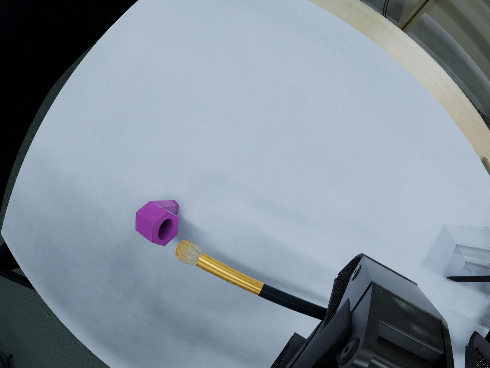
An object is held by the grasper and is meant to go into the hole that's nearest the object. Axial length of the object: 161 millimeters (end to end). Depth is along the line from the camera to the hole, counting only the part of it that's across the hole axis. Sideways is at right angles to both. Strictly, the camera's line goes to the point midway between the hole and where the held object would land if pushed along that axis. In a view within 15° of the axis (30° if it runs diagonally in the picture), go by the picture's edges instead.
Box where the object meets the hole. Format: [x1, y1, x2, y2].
[120, 170, 260, 310]
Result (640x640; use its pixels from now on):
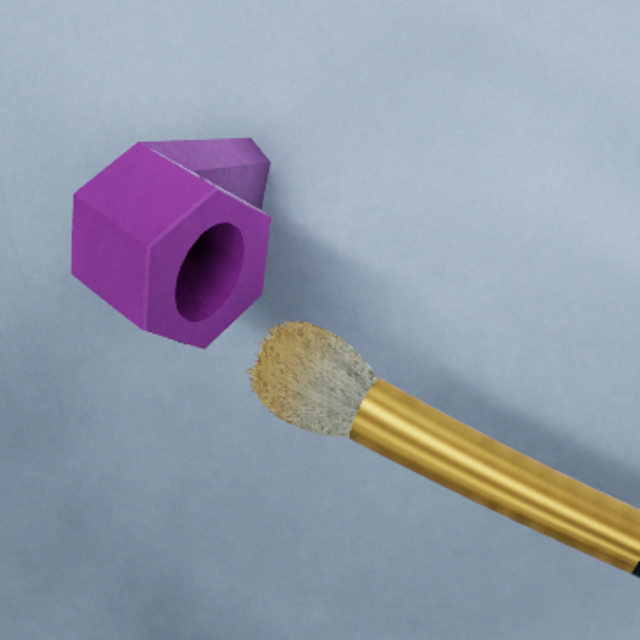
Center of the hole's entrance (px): (210, 272)
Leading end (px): (257, 346)
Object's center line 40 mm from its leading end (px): (552, 501)
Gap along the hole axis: 13.0 mm
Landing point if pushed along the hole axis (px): (191, 301)

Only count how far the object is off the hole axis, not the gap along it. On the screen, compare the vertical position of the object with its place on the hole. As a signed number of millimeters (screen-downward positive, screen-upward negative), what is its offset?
+4.6 mm

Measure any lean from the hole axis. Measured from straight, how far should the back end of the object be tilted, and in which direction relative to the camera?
19°, toward the camera

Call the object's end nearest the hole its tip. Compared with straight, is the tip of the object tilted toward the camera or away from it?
The tip is tilted 19° toward the camera.
